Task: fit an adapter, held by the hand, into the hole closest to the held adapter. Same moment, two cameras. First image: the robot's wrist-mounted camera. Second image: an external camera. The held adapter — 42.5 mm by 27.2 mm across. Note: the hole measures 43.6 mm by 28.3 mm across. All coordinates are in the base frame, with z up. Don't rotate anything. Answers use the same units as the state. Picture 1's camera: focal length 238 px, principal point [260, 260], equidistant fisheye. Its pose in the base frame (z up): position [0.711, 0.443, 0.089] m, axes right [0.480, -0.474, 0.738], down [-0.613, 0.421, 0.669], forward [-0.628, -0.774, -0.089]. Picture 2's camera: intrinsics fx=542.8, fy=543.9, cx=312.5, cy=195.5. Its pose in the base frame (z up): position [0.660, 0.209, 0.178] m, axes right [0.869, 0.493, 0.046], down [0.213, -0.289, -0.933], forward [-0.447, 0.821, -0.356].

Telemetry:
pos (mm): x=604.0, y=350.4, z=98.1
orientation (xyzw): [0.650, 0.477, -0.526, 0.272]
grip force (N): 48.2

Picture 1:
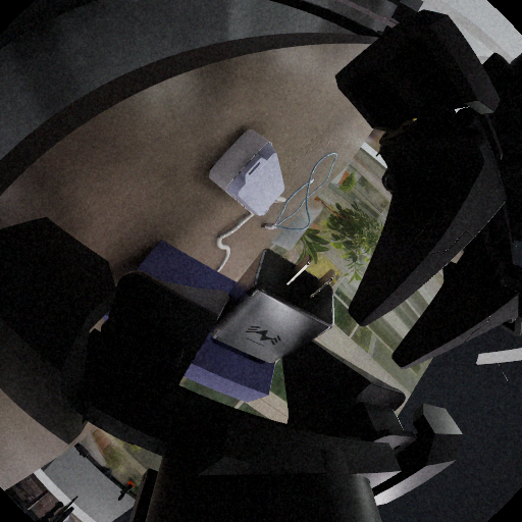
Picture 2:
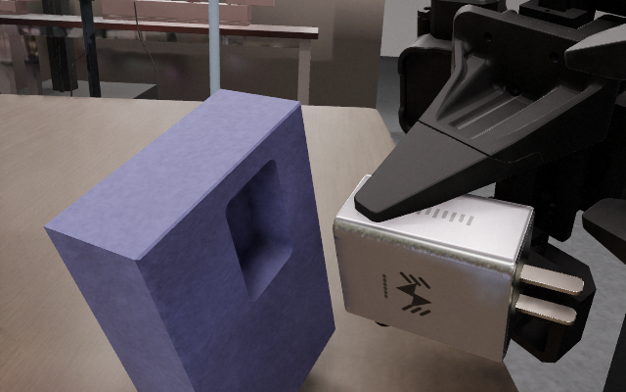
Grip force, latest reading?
48.2 N
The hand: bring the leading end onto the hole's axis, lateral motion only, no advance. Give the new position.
x=604.0, y=336.5, z=100.2
